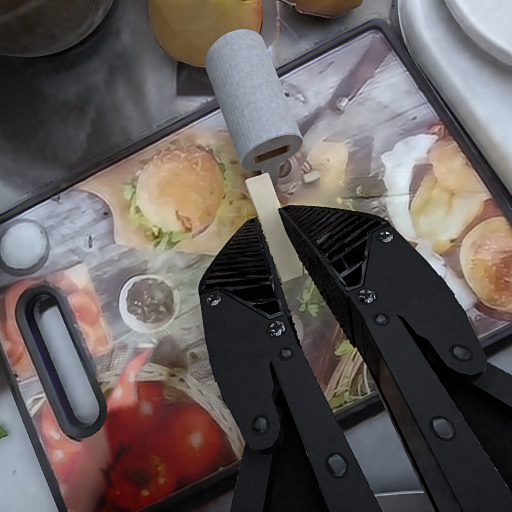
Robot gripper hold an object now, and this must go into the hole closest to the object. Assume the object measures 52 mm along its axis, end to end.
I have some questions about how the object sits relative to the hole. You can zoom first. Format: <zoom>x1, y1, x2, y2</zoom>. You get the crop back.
<zoom>210, 100, 350, 240</zoom>
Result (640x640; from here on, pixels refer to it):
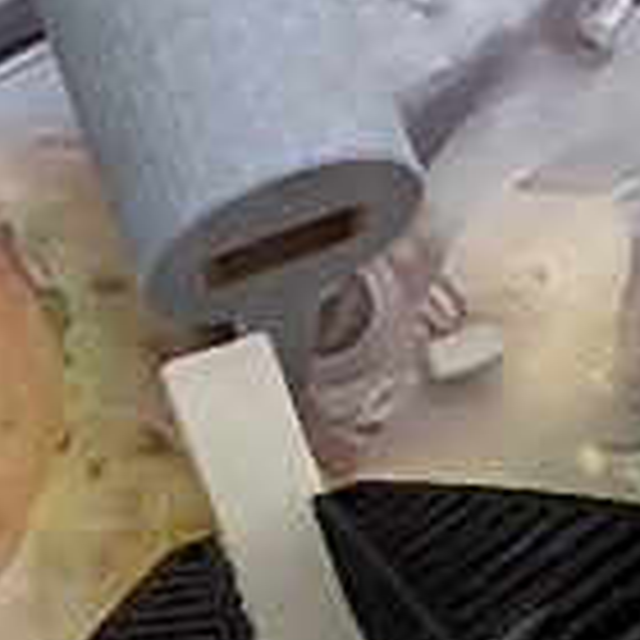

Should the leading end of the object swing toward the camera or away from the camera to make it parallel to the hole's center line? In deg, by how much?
away, 17 deg

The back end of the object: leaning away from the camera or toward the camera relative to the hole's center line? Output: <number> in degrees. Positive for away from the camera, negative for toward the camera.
17

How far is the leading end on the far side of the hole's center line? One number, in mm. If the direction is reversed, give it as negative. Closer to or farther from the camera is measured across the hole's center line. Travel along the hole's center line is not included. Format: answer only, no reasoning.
1.4

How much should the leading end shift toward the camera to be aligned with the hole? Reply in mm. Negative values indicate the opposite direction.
1.4

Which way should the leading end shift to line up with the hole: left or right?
right

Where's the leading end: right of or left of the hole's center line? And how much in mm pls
left, 10.4 mm
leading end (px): (210,347)
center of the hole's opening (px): (284,247)
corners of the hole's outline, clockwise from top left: (213,258), (355,205), (352,237), (217,287)
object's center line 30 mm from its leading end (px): (308,624)
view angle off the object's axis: 87 deg
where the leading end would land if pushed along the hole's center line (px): (190,293)
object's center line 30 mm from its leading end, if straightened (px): (313,622)
